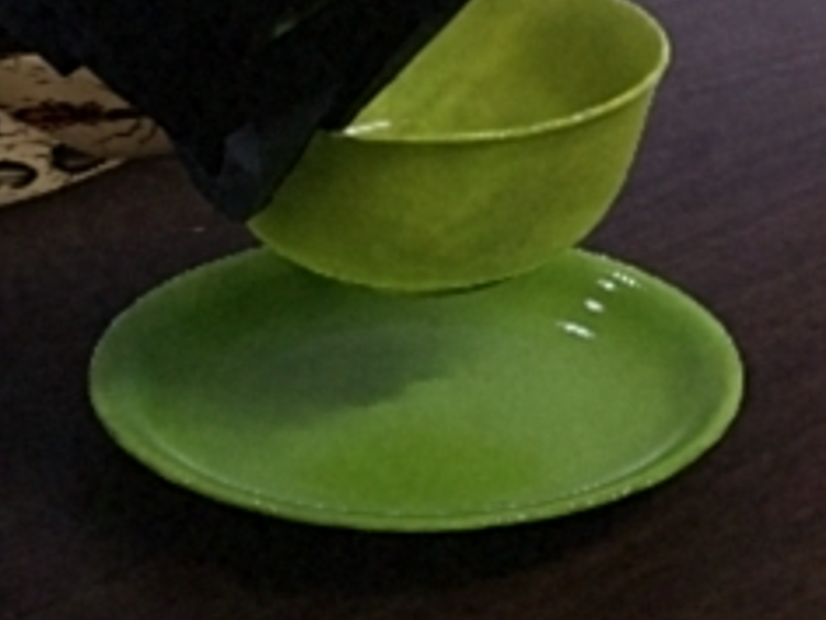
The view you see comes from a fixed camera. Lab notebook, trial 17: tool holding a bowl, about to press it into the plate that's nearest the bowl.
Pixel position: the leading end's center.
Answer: (423, 241)
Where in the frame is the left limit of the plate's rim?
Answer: (112, 350)
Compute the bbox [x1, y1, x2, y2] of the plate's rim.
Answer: [110, 235, 721, 513]
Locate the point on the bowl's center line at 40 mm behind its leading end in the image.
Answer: (421, 84)
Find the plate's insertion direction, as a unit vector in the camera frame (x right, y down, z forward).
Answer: [-0.01, 0.87, 0.50]
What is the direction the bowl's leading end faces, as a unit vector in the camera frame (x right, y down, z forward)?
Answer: [0.00, 0.82, 0.57]
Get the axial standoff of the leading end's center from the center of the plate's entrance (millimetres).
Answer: 17.6 mm
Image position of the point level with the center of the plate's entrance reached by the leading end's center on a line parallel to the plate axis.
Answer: (423, 307)
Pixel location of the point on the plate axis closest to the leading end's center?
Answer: (417, 282)
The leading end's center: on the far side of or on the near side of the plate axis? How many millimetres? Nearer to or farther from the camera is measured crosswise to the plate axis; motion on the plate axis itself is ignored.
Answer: Far side, 24.2 mm
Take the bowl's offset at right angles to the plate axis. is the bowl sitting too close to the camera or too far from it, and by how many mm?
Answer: too far from the camera, 24.2 mm
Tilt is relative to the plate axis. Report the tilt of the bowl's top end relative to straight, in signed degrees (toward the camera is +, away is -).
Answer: +4.7°
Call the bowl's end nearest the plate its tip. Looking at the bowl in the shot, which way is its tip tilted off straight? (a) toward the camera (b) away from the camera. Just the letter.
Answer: b
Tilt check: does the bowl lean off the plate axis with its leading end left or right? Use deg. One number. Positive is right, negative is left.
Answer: 0.8
